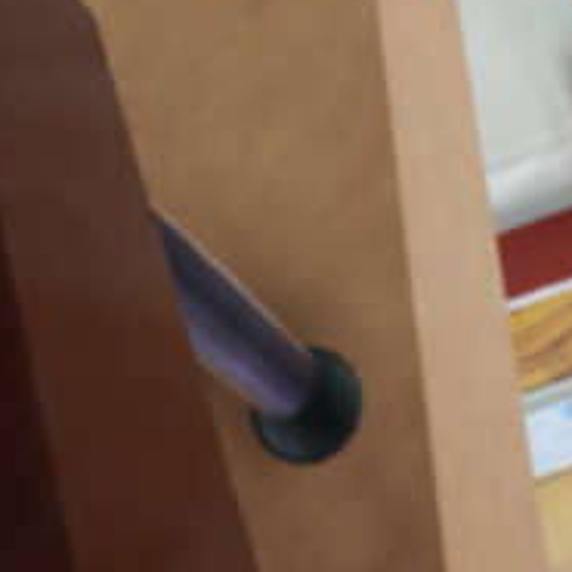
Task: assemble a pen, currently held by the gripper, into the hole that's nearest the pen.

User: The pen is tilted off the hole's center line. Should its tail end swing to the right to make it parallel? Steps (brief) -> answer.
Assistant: Leading end at (287, 384)
20 mm back along its center line: (189, 296)
If it were straight, that would be at (200, 284)
The difference has a component of 12.9 px to the left
At about 11.64 px/mm, that's 12.9 / 11.64 = 1.1 mm
Its tail end leans asin(1.1 / 20) = 3° that way, so its leading end points to the right
So: yes
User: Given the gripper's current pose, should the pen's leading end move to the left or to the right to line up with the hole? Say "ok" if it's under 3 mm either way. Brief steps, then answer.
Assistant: Leading end at (287, 384), hole at (306, 404)
Gap along the axis ≈ 0.6 mm
Pushed straight in, it lands at (290, 386)
Its miss has a component of 13.8 px to the left
Scale that way ≈ 10.9 px/mm
Offset = 13.8 / 10.9 = 1.3 mm
So: ok
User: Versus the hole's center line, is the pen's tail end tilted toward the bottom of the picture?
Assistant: yes
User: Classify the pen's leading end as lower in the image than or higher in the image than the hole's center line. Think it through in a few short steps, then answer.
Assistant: Leading end at (287, 384), hole at (306, 404)
Gap along the axis ≈ 0.6 mm
Pushed straight in, it lands at (290, 386)
Its miss has a component of 20.9 px toward the top of the picture
Scale that way ≈ 11.18 px/mm
Offset = 20.9 / 11.18 = 1.9 mm
So: higher
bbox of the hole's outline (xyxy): [258, 355, 354, 456]
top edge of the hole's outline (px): (299, 355)
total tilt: 4 degrees
